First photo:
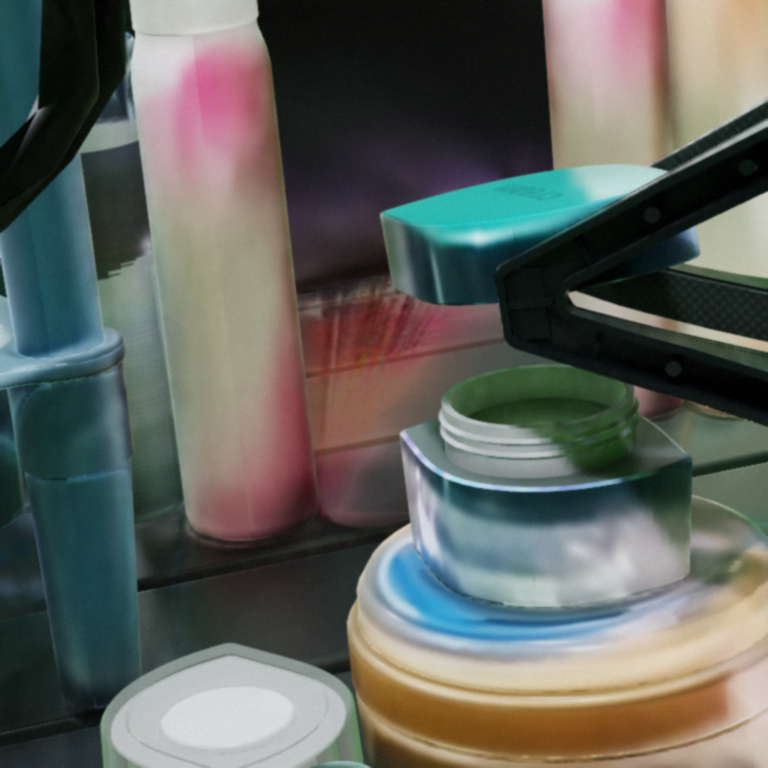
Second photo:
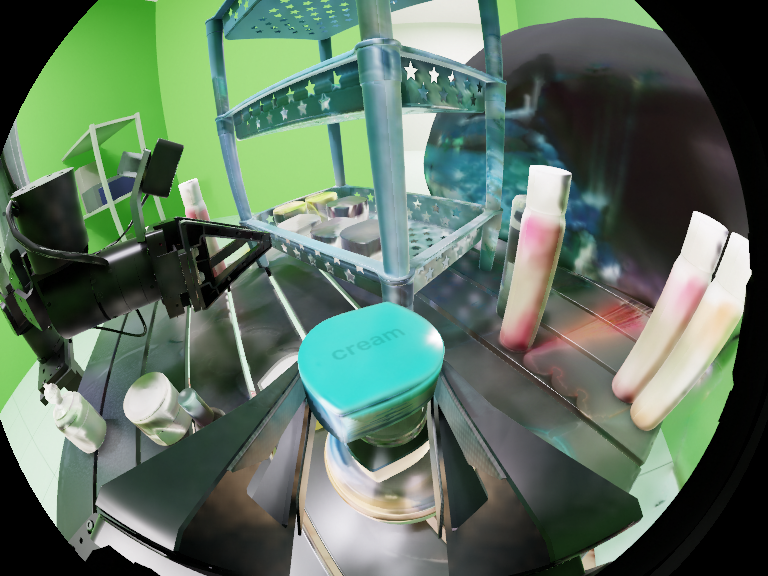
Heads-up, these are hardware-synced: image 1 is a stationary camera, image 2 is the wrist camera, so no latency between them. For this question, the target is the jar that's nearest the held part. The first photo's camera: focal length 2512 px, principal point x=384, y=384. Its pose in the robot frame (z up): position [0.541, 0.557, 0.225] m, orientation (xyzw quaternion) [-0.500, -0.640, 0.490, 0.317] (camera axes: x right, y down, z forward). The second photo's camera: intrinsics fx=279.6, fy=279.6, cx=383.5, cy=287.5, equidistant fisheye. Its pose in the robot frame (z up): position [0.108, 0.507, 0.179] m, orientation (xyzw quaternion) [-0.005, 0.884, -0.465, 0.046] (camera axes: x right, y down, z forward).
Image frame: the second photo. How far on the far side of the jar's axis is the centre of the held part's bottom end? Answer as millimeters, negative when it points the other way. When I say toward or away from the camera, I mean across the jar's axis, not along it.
-2.7
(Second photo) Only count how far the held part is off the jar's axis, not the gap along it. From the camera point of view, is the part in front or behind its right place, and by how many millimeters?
In front, 2.7 mm
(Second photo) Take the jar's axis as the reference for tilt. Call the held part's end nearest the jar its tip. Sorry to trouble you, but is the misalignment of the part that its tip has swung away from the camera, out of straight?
No
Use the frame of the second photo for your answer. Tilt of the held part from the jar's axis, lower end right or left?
Left
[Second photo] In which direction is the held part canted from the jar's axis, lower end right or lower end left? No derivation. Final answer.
Left
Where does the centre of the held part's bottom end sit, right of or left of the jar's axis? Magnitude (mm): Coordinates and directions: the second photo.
4.1 mm left
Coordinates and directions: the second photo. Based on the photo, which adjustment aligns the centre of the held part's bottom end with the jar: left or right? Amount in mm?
4.1 mm right
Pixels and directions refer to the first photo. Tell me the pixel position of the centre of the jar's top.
x=537, y=395
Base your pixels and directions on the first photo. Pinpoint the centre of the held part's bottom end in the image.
x=542, y=273
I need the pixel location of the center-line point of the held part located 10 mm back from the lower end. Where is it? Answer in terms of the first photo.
x=532, y=218
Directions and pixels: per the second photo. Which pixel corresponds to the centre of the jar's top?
x=386, y=402
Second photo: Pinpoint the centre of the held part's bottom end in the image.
x=371, y=375
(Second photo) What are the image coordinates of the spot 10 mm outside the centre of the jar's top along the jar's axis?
x=384, y=389
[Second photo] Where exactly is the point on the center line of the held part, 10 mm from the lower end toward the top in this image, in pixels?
x=371, y=354
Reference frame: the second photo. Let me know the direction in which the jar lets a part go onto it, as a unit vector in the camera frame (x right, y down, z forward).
[0.08, 0.82, 0.56]
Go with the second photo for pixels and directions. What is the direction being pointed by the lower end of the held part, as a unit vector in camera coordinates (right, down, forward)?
[-0.01, 0.89, 0.45]
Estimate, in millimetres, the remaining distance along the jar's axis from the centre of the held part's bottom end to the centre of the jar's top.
24.6 mm
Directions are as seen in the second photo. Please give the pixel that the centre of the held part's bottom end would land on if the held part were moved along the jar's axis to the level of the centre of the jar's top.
x=377, y=409
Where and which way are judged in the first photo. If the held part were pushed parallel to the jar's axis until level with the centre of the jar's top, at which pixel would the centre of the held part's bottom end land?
x=550, y=402
